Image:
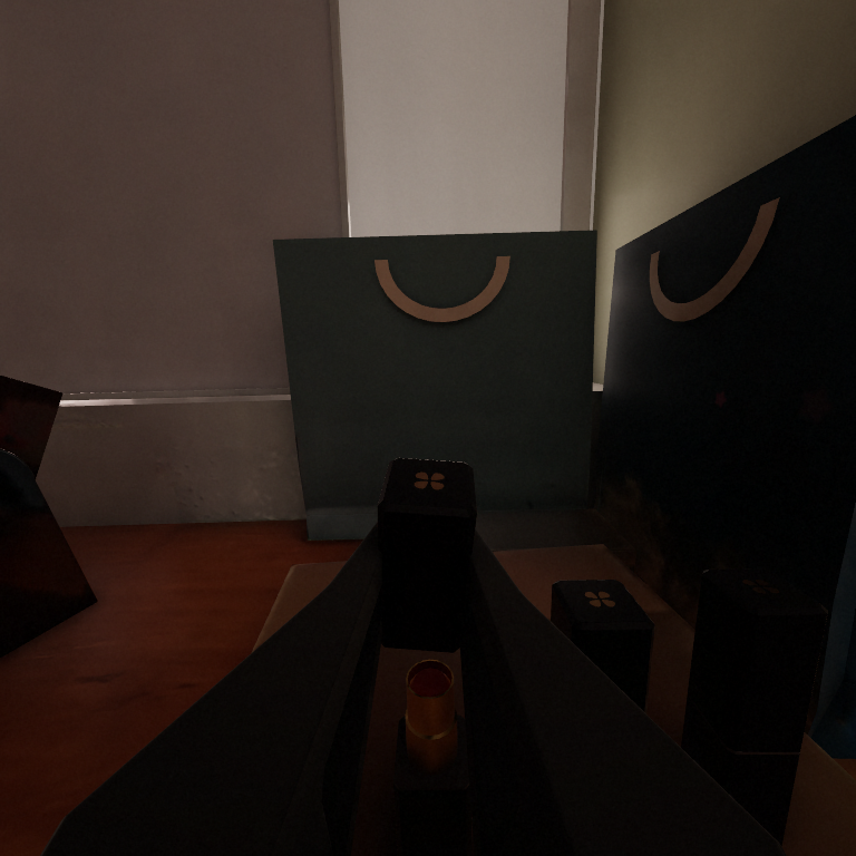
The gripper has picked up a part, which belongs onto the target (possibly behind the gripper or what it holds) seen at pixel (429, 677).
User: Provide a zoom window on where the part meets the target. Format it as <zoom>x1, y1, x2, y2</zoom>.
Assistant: <zoom>310, 470, 610, 770</zoom>
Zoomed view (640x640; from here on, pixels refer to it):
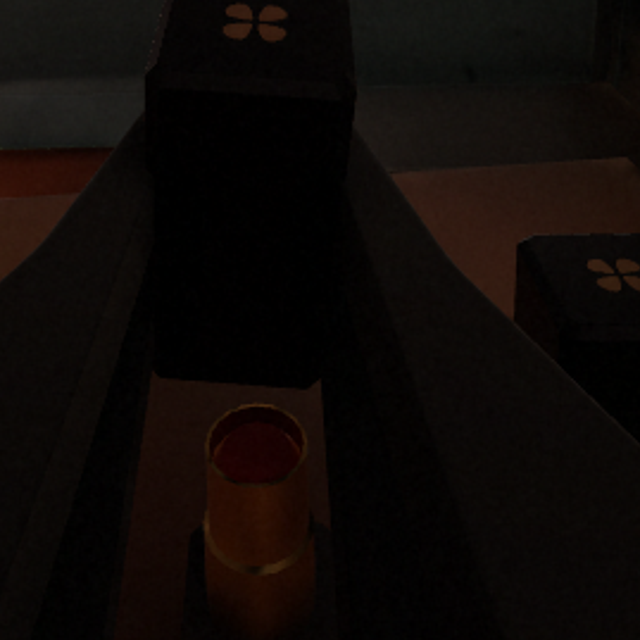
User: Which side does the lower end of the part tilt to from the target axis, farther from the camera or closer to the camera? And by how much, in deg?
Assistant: 15 degrees farther
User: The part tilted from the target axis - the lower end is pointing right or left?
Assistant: left
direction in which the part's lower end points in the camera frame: [-0.05, 0.89, 0.44]
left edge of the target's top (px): (205, 445)
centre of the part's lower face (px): (238, 307)
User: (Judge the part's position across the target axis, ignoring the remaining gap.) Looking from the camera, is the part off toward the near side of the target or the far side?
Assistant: Far side
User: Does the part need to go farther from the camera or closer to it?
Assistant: Closer to the camera, by 3 mm.
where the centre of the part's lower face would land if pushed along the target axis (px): (242, 423)
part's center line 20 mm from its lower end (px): (245, 191)
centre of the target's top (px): (256, 443)
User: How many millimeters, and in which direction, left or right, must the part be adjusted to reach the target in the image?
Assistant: 2 mm, right
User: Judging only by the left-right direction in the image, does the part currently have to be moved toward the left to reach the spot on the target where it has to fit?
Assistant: No
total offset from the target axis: 4 mm
